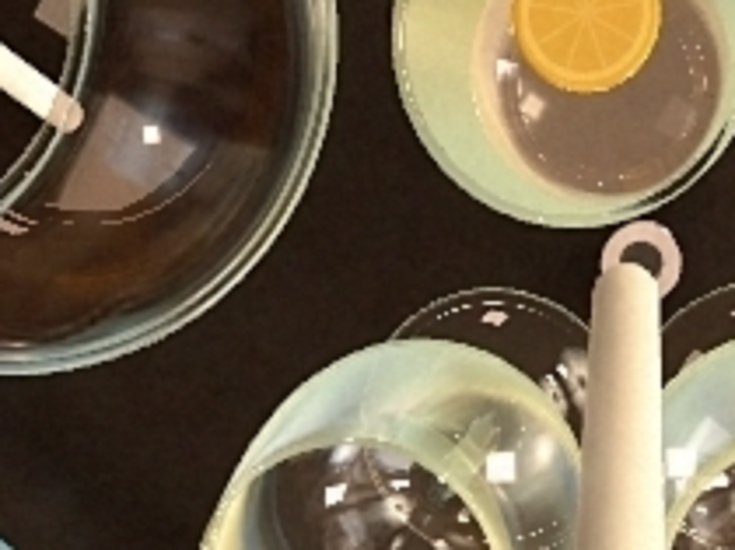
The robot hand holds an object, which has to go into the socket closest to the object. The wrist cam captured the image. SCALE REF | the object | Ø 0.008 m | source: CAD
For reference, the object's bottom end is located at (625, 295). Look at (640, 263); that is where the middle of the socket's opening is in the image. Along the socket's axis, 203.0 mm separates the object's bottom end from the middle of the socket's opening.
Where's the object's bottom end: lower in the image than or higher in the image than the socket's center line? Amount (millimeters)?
1.5 mm higher
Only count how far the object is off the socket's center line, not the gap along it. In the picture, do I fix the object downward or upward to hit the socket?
Fix it downward in the picture.
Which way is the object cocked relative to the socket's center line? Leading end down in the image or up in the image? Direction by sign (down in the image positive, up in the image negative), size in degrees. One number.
-14
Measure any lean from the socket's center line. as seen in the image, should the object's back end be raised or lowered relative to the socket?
it should be raised.
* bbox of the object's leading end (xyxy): [593, 263, 658, 326]
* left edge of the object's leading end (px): (592, 295)
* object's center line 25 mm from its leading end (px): (624, 360)
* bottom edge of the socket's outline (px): (640, 286)
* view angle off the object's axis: 16 degrees
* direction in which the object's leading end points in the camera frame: [0.08, -0.49, 0.87]
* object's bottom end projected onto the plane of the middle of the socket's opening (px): (638, 256)
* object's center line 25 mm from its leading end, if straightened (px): (622, 304)
